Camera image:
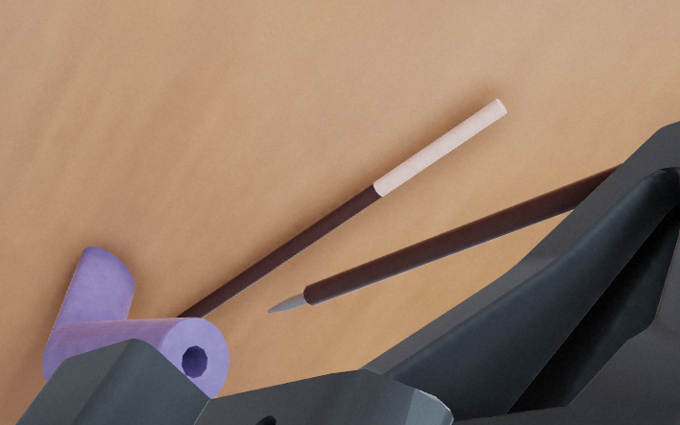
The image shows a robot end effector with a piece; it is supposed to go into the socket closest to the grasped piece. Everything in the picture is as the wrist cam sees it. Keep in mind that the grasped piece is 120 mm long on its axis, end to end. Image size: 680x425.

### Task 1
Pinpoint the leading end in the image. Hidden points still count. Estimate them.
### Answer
[267, 312]
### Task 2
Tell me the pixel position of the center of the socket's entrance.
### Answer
[194, 361]
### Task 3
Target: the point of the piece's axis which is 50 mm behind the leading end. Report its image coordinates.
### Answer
[475, 233]
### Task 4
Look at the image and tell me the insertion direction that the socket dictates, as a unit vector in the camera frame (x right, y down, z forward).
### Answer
[-0.73, 0.12, 0.68]
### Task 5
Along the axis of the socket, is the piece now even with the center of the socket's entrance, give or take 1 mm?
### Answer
No
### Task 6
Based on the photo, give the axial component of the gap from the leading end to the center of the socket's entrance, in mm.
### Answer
17.6 mm
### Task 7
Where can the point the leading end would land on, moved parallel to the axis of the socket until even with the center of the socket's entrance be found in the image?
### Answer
[209, 314]
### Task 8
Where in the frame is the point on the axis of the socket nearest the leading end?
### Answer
[252, 362]
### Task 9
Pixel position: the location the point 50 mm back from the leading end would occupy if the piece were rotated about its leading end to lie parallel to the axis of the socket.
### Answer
[474, 303]
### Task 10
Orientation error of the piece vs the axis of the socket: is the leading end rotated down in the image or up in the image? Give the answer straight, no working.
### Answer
Down
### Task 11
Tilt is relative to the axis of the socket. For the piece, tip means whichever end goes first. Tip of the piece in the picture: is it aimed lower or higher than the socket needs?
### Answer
lower
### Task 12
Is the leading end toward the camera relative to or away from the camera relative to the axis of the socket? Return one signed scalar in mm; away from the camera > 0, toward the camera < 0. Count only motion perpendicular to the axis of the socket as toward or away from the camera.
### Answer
3.5
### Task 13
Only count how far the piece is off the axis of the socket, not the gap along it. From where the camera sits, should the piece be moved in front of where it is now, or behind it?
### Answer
in front
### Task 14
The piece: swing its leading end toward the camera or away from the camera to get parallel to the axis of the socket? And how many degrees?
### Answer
Away, 3°
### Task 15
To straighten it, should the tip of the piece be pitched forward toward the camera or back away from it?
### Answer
The tip should be pitched back away from the camera.
